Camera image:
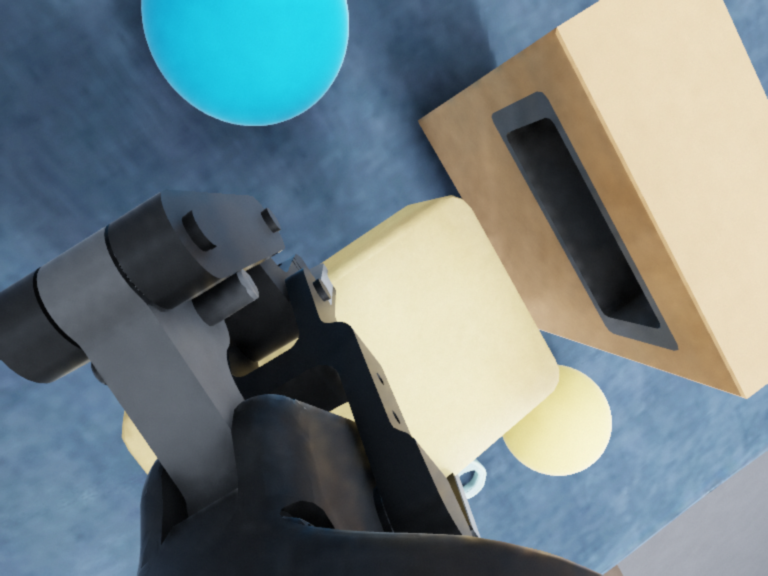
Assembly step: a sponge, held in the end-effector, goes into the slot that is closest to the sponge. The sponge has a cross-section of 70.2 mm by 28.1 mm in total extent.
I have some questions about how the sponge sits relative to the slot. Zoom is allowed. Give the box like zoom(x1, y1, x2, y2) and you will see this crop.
zoom(350, 0, 750, 400)
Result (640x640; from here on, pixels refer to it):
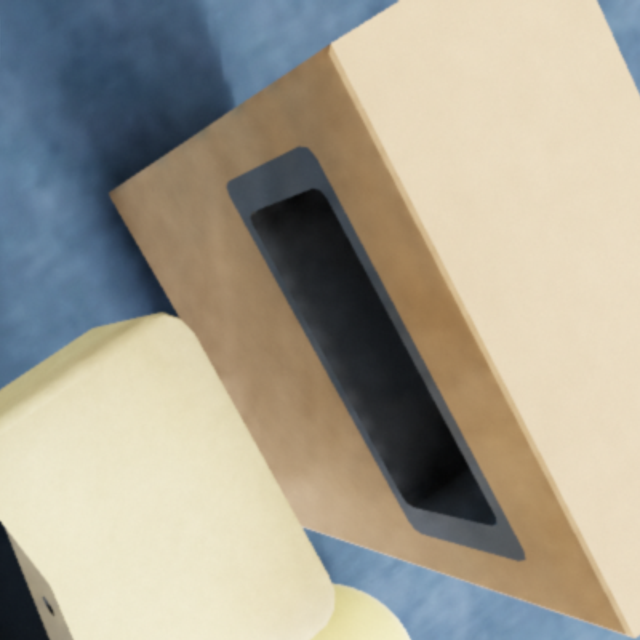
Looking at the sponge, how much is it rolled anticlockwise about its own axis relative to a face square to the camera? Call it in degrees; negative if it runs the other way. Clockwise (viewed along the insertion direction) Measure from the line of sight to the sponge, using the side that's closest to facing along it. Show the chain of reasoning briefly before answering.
Across its leading end, its midline runs from (152, 319) to (302, 584)
Square to the camera, that would run from (132, 332) to (330, 585)
So it's rolled about 20° clockwise
Final answer: -20
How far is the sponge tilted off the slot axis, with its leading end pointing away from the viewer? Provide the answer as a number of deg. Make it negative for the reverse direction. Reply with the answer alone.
9
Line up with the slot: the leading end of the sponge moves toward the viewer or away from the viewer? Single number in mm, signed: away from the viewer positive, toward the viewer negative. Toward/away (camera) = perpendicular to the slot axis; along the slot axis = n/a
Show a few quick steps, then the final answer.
Leading end at (230, 456), slot at (368, 364)
Gap along the axis ≈ 33.8 mm
Pushed straight in, it lands at (363, 366)
Its miss has a component of 5.2 px away from the viewer
Scale that way ≈ 2.2 px/mm
Offset = 5.2 / 2.2 = 2.4 mm
Final answer: -2.4
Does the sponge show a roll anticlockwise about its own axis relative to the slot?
No
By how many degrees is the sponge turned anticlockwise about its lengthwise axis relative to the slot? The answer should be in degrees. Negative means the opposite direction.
-2
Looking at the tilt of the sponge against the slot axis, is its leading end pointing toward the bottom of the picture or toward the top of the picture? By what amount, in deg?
Up, 3°
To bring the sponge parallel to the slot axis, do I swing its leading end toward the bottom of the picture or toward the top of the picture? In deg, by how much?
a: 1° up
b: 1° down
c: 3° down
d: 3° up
c
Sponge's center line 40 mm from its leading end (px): (74, 575)
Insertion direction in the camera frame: [0.83, -0.55, 0.13]
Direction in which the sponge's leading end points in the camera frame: [0.78, -0.56, 0.28]
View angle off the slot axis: 65°
